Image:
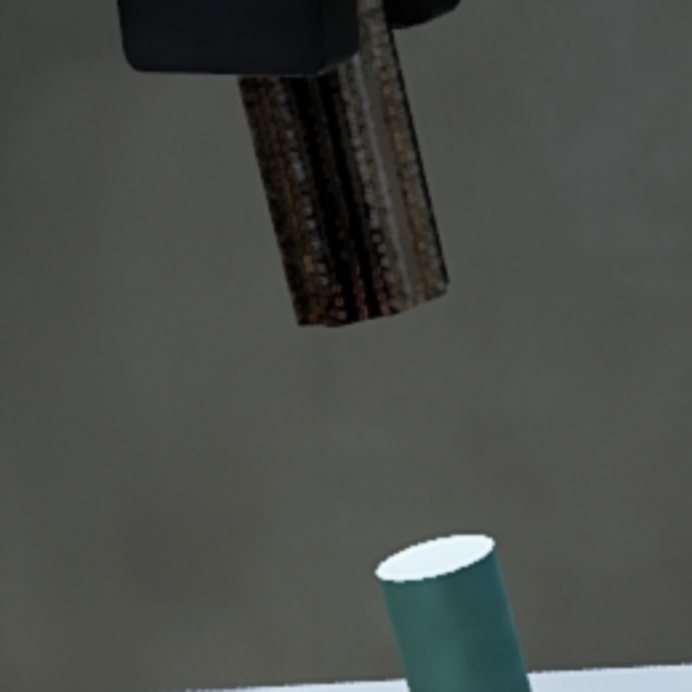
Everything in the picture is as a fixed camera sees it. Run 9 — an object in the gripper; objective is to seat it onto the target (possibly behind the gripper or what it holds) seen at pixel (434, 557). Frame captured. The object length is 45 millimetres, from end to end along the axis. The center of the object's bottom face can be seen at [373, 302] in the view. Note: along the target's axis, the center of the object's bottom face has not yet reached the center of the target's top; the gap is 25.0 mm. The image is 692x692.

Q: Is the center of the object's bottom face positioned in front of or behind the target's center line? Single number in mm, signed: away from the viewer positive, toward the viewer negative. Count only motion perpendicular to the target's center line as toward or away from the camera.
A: 3.6
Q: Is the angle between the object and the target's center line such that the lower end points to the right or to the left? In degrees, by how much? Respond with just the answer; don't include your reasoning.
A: Left, 1°
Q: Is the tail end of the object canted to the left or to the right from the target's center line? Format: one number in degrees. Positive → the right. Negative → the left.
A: 1
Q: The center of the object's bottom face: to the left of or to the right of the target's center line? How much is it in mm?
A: Right, 0.6 mm
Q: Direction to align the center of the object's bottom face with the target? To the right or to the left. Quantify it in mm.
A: Left, 0.6 mm
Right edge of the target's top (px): [494, 541]
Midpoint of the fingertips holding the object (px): [297, 40]
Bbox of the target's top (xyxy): [375, 535, 493, 580]
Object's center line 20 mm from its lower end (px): [324, 95]
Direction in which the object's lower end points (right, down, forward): [0.22, 0.91, 0.36]
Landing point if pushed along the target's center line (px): [438, 546]
